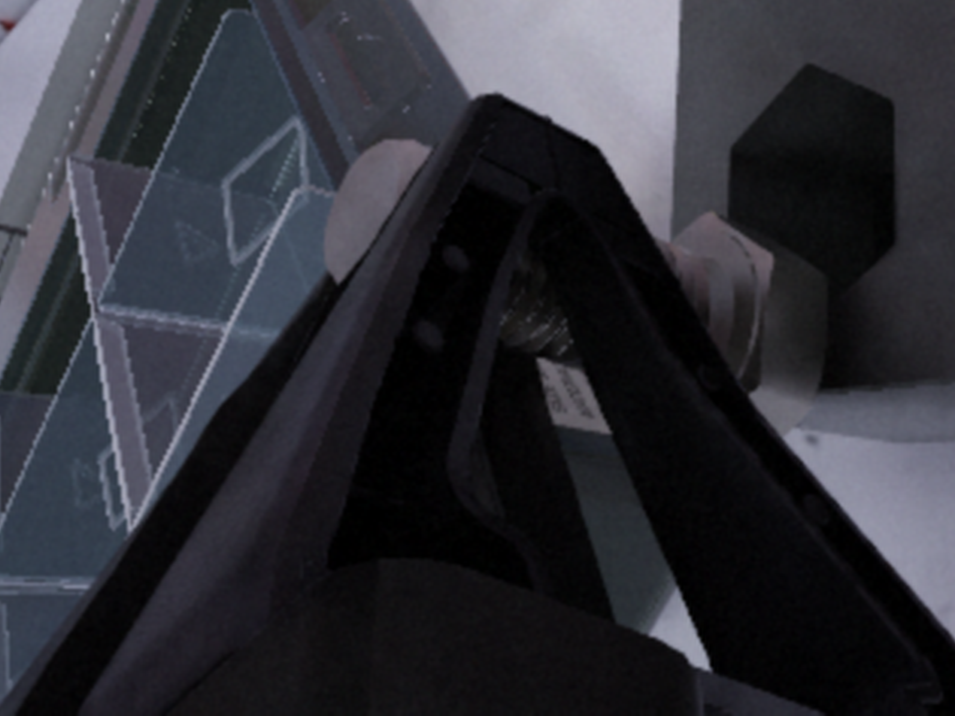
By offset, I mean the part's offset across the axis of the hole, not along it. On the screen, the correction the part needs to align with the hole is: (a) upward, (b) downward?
(a) upward

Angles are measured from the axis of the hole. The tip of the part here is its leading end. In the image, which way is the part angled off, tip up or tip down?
Tip down
